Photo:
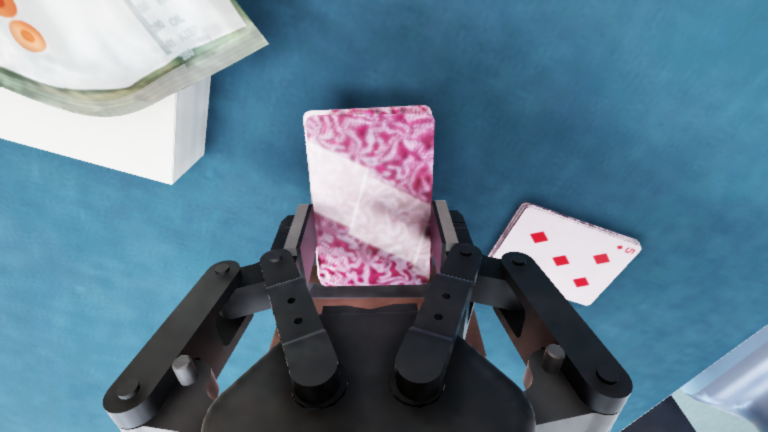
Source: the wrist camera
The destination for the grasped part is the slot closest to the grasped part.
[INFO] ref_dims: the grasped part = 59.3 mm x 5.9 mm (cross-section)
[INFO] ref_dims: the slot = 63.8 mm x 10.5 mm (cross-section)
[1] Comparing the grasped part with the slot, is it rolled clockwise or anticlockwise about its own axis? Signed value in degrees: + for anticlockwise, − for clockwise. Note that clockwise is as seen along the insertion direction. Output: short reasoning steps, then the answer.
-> Across its leading end, its midline runs from [323, 284] to [427, 281]
Matched to the slot, that would run from [323, 283] to [427, 282]
So it's rolled about 1° anticlockwise
Answer: 1

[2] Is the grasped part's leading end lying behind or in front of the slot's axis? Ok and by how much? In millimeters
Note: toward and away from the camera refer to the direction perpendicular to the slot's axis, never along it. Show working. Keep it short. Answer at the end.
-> Leading end at [375, 282], slot at [370, 290]
Gap along the axis ≈ 1.9 mm
Pushed straight in, it lands at [375, 285]
Its miss has a component of 4.7 px away from the viewer
Scale that way ≈ 1.31 px/mm
Offset = 4.7 / 1.31 = 3.6 mm
Answer: 3.6 mm behind

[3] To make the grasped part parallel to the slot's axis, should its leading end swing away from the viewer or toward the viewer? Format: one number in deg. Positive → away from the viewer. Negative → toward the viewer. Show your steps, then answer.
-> Leading end at [375, 282]
50 mm back along its center line: [371, 192]
If it were straight, that would be at [372, 200]
The difference has a component of 9.5 px away from the viewer
At about 1.03 px/mm, that's 9.5 / 1.03 = 9.2 mm
Its tail end leans asin(9.2 / 50) = 11° that way, so its leading end points toward the viewer
Answer: 11
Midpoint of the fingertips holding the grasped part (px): [373, 221]
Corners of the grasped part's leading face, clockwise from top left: [323, 281], [426, 278], [428, 284], [322, 287]
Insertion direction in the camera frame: [0.01, 0.85, 0.53]
